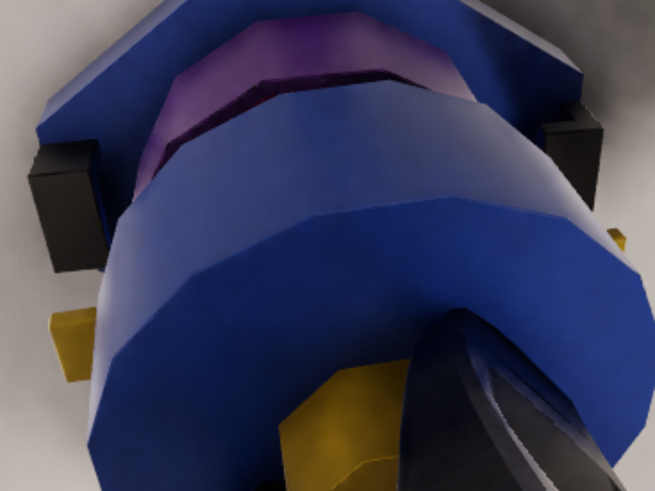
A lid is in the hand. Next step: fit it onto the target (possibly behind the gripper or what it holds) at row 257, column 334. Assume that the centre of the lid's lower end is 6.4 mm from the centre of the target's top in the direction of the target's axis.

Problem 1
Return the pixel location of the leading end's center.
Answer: (344, 296)
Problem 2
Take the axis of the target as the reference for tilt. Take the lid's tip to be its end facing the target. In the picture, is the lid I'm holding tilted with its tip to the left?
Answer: Yes
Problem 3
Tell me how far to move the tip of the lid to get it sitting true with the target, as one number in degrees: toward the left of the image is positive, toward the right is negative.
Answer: -4°
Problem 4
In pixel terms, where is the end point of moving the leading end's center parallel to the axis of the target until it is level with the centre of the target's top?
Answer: (339, 271)
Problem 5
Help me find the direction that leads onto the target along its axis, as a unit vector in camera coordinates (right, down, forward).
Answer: [-0.08, -0.52, 0.85]
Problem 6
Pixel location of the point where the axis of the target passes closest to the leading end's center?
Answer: (339, 283)
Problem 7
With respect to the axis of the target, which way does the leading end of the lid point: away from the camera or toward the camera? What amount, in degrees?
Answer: 3 deg toward
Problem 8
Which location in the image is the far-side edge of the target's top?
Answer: (362, 401)
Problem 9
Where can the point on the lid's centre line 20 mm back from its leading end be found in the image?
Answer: (374, 397)
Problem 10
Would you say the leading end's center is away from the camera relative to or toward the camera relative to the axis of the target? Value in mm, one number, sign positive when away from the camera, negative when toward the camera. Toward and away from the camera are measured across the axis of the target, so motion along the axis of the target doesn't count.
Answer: 3
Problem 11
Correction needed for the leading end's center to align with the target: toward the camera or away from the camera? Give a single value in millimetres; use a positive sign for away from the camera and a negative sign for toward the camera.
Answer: -3
